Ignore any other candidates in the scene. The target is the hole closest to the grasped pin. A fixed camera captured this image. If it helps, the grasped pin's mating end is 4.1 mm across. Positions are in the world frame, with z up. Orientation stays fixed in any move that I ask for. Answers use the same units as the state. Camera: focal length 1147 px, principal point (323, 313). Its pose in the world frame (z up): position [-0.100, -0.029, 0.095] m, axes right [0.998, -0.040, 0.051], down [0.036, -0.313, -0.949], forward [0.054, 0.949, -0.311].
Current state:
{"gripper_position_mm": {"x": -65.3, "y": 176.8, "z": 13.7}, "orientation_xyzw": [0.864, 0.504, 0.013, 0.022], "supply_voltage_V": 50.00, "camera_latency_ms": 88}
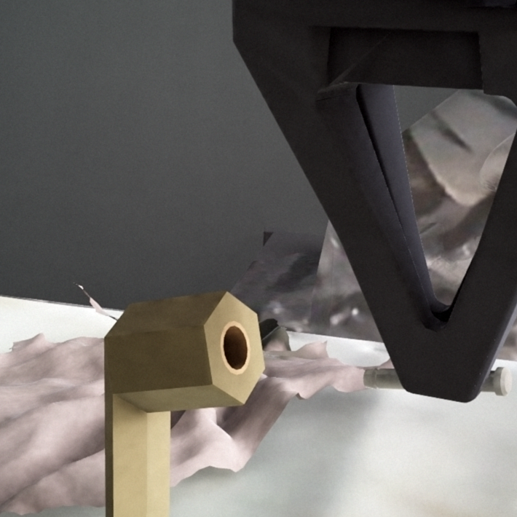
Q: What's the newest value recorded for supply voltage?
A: 50.00 V
